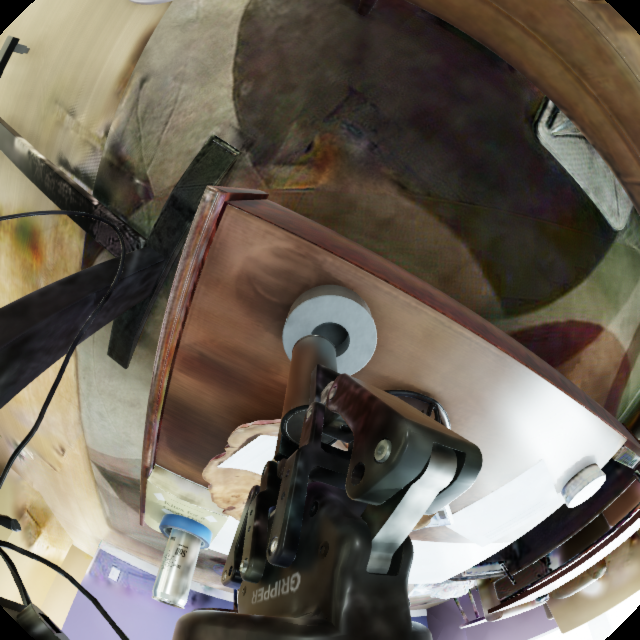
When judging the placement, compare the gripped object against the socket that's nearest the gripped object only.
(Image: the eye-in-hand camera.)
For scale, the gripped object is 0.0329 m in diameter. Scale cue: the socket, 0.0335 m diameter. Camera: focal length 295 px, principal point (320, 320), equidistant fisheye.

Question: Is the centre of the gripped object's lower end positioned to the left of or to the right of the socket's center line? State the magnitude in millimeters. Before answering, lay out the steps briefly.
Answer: Leading end at (314, 354), socket at (329, 340)
Gap along the axis ≈ 28.2 mm
Pushed straight in, it lands at (315, 337)
Its miss has a component of 14.0 px left
Scale that way ≈ 1.21 px/mm
Offset = 14.0 / 1.21 = 11.6 mm
=> Left, 11.6 mm
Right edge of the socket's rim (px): (349, 341)
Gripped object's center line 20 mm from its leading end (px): (313, 368)
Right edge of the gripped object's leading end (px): (336, 355)
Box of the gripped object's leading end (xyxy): [292, 334, 336, 373]
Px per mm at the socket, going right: 1.2
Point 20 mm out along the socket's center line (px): (329, 352)
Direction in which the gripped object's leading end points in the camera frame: [0.00, -0.38, 0.93]
